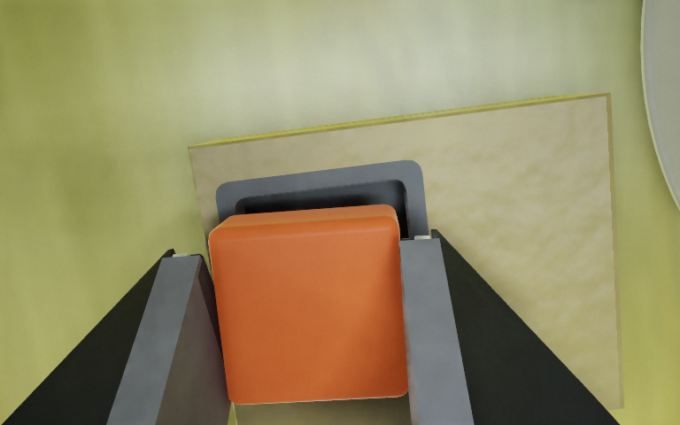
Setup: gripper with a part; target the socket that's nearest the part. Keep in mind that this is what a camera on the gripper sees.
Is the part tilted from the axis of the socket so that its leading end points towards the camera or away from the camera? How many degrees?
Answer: 0°

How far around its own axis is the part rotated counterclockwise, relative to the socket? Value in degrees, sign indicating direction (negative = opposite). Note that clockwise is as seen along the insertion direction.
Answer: -3

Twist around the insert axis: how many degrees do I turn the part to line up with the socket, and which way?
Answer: 3°, counterclockwise

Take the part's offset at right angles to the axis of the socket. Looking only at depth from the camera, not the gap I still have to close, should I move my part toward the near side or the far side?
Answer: Toward the near side.

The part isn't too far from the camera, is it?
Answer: Yes, it is.
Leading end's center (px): (317,289)
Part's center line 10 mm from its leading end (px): (312,307)
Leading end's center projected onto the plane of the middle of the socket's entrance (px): (320,277)
